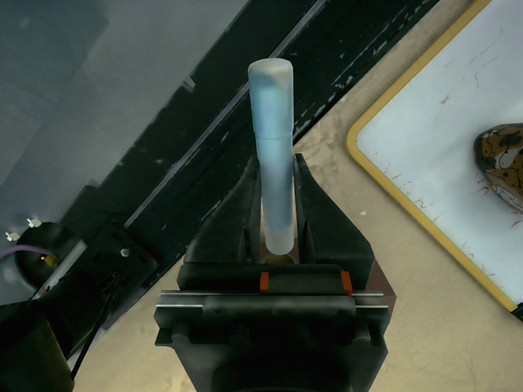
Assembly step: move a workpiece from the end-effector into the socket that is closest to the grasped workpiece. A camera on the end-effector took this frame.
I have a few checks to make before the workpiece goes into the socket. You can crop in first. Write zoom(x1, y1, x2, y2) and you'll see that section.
zoom(200, 130, 350, 280)
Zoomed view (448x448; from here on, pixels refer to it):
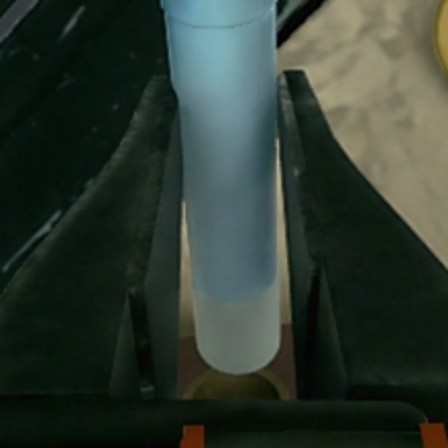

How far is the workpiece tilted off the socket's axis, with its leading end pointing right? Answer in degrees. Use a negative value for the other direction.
-1

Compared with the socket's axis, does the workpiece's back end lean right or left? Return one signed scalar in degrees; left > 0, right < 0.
-1

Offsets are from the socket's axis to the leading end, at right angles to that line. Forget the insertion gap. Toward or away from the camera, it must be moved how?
Toward the camera

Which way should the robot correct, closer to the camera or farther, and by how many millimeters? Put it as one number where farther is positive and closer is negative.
-2.2 mm

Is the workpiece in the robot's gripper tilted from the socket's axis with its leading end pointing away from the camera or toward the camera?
Away

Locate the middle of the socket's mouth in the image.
(235,403)

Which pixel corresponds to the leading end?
(238,344)

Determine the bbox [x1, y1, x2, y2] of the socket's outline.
[190, 370, 281, 440]

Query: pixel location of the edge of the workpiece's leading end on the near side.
(241,376)

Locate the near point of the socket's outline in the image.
(238,439)

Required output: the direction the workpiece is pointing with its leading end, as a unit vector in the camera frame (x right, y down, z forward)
[0.08, 0.77, 0.63]

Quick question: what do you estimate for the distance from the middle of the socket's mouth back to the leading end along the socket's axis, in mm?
18.7

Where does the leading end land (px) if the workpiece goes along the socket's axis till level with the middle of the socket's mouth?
(243,396)
